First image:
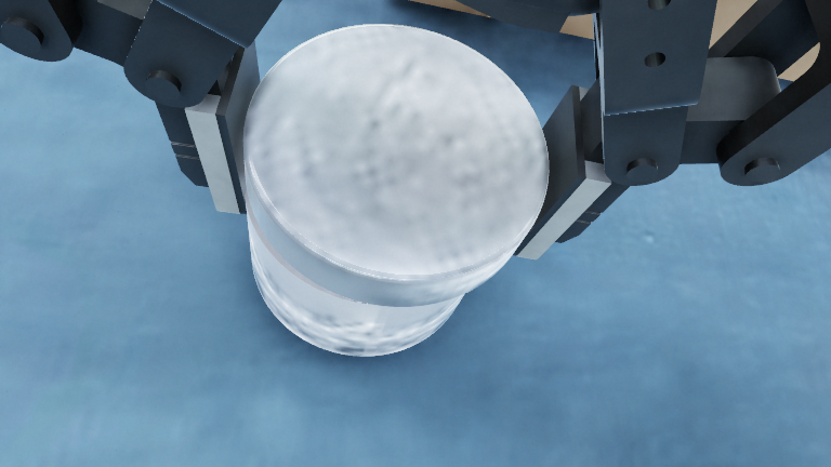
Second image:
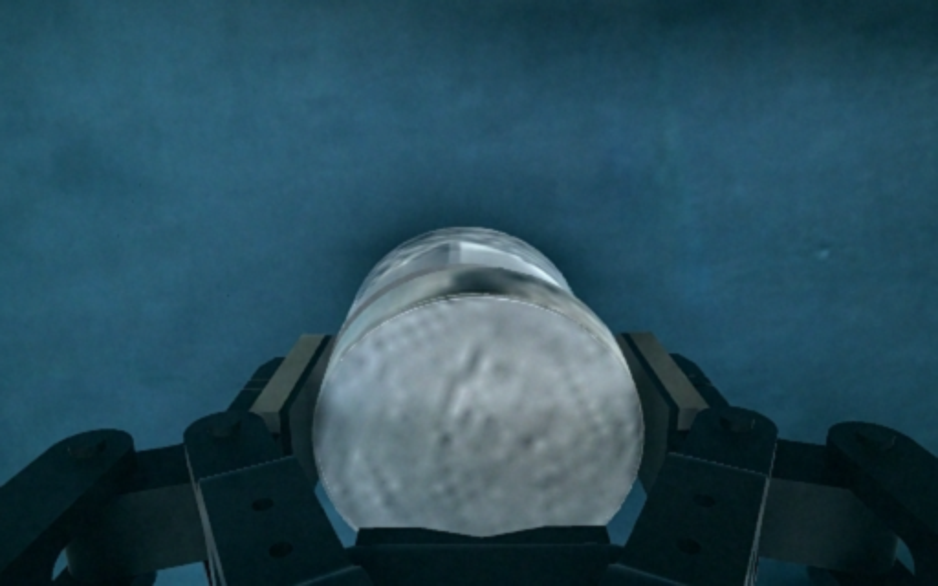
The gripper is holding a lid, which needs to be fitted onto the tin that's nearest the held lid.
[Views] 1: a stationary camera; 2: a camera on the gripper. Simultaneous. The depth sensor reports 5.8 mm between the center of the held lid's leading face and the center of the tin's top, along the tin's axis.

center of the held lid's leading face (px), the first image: [394, 170]
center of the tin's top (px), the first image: [380, 183]
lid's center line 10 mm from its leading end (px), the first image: [401, 144]
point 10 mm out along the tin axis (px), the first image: [386, 156]
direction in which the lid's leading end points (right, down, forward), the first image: [-0.18, 0.43, 0.88]
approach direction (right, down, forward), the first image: [-0.19, 0.48, 0.86]
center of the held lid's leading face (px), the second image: [477, 413]
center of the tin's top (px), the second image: [465, 400]
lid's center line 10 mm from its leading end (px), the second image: [478, 441]
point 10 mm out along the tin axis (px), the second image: [465, 423]
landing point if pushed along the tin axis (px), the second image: [476, 400]
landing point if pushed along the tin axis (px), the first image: [390, 185]
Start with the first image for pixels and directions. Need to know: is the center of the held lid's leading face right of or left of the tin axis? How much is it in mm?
right, 2.3 mm
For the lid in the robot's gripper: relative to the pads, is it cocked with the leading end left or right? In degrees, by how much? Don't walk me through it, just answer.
0°
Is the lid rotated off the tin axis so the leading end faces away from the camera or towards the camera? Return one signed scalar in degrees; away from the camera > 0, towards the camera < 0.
3
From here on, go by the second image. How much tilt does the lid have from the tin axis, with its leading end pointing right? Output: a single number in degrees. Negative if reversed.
0
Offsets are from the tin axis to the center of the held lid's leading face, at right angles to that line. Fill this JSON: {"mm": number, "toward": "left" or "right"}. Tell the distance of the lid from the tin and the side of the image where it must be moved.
{"mm": 2.3, "toward": "left"}
